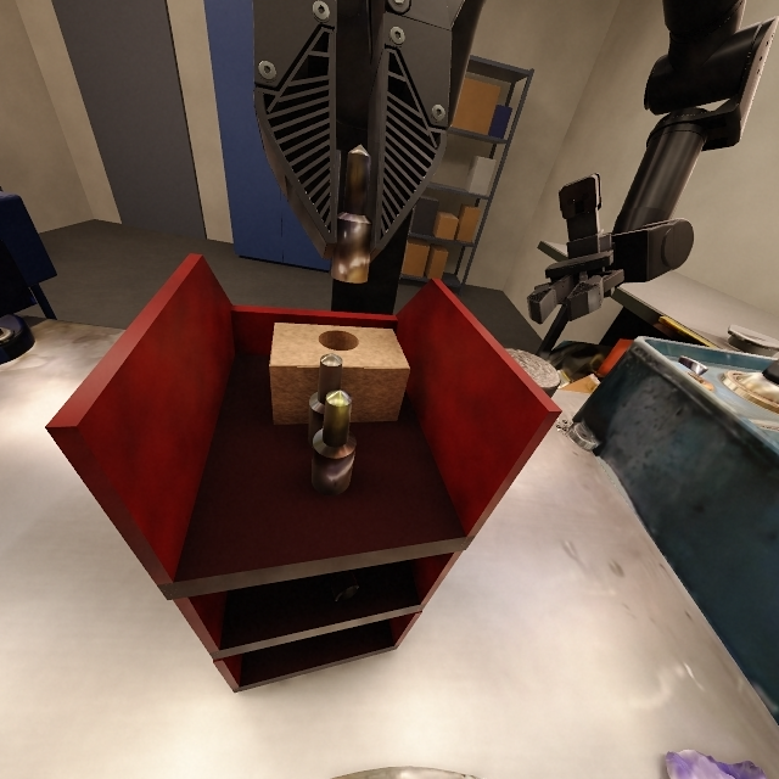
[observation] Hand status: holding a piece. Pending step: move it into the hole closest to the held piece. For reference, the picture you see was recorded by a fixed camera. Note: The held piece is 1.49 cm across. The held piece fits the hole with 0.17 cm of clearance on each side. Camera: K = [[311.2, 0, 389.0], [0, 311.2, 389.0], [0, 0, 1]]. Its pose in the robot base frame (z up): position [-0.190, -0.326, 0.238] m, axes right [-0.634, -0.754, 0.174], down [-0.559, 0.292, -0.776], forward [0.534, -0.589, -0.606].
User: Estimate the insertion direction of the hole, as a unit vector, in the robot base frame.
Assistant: [0.00, 0.00, -1.00]
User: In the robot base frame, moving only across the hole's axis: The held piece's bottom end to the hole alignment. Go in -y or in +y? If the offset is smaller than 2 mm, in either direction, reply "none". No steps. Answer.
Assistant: +y
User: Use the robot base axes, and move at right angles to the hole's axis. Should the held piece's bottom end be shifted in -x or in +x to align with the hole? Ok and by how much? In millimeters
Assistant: -x, 2.6 mm
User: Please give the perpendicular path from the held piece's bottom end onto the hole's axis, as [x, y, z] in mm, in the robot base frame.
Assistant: [-2.6, 4.5, 0.0]
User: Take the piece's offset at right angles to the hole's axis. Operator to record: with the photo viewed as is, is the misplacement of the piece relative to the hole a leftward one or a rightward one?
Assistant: Rightward
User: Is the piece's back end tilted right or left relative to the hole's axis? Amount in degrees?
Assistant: Left, 1 degree
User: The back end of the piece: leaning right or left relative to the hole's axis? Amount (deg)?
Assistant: Left, 1 degree
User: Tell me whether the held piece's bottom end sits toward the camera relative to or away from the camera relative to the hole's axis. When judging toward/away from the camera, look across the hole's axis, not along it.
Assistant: Away
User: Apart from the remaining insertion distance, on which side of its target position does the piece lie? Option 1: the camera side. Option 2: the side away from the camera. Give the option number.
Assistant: 2
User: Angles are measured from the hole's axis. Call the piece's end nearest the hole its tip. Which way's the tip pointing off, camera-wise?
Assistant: Toward the camera.
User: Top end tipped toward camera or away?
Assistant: away
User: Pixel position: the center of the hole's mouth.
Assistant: (338, 340)
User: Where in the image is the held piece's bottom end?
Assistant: (349, 277)
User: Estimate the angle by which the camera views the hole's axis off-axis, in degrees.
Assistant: 60 degrees
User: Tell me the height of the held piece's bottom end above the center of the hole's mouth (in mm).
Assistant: 27.4 mm
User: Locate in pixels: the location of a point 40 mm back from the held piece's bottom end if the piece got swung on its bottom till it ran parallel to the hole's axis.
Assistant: (360, 161)
